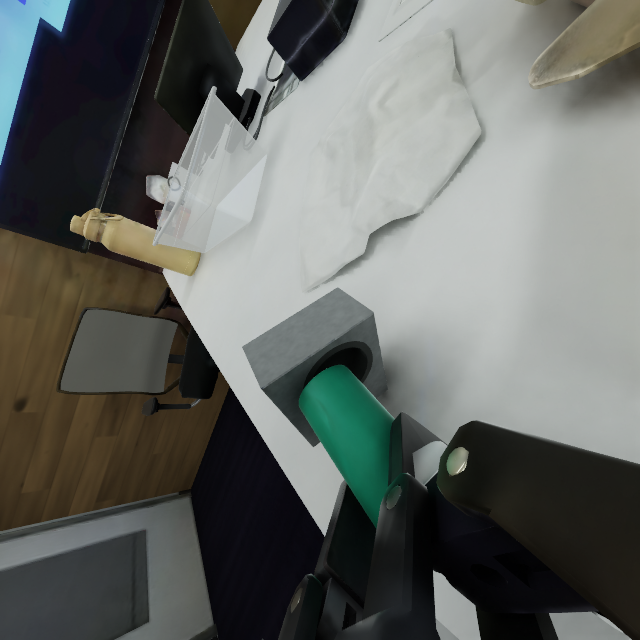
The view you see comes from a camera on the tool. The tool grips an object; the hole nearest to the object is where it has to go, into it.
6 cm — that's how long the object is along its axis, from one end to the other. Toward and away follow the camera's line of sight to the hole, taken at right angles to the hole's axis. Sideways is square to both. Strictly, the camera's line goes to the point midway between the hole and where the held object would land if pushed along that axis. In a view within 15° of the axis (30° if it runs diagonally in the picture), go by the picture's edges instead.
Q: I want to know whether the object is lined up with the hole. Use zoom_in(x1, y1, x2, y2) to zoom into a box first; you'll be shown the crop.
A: zoom_in(240, 310, 430, 500)
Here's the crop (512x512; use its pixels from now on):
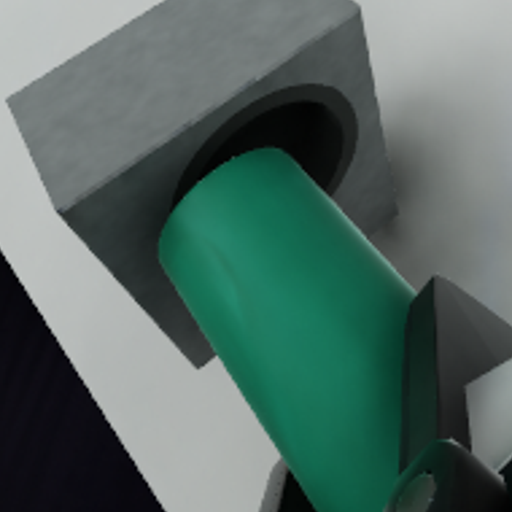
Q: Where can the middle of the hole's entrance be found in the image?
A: (270, 179)
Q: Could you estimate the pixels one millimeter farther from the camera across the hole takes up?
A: 2.9
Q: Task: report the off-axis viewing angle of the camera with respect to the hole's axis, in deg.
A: 57 degrees
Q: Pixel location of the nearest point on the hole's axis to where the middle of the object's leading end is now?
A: (277, 187)
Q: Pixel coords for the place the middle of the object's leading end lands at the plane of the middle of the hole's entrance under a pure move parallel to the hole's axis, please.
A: (221, 200)
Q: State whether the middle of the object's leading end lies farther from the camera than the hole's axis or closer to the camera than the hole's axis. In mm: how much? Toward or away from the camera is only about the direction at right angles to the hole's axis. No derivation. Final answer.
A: closer, 5.2 mm
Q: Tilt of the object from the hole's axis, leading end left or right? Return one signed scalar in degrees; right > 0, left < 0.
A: -1
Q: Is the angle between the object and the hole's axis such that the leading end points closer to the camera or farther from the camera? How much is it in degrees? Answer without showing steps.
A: closer, 8 degrees
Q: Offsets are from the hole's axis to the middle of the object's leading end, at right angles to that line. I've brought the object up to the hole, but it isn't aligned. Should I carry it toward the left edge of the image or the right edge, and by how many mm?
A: The right edge, 9.8 mm
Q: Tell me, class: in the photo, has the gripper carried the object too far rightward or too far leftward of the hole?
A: It has carried it too far leftward.
